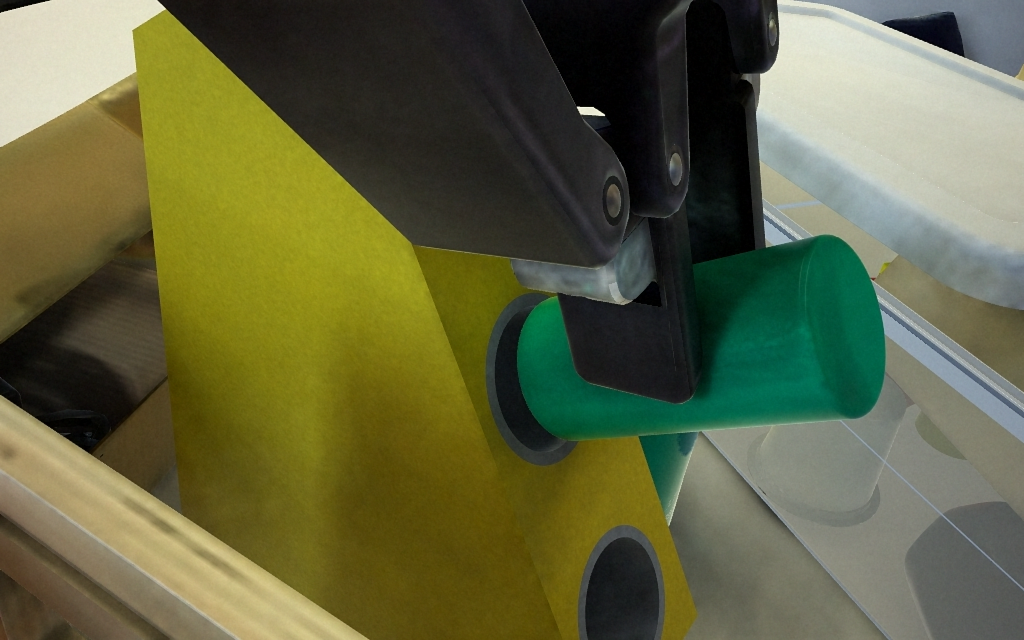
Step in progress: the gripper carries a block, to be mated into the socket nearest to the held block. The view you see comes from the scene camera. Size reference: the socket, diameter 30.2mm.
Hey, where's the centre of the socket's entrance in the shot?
(542, 378)
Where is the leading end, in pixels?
(564, 368)
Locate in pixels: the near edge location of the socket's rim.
(495, 382)
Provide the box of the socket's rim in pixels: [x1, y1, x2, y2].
[494, 305, 584, 452]
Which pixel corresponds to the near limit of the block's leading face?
(514, 372)
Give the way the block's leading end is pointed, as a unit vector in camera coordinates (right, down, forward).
[-0.71, 0.16, 0.69]
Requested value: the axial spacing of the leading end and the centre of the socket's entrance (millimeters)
5.0
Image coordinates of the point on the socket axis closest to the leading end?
(562, 376)
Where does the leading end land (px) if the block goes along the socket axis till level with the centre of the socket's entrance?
(545, 370)
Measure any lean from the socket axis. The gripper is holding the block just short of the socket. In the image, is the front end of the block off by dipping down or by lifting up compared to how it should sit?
down
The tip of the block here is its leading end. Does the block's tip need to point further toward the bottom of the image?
No
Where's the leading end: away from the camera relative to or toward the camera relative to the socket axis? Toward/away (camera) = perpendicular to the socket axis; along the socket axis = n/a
Away
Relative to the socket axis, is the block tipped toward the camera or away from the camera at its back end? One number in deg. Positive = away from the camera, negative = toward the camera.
-5
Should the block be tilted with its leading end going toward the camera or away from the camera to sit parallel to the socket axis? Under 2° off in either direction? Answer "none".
Toward
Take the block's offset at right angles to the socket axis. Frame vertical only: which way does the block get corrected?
Toward the bottom
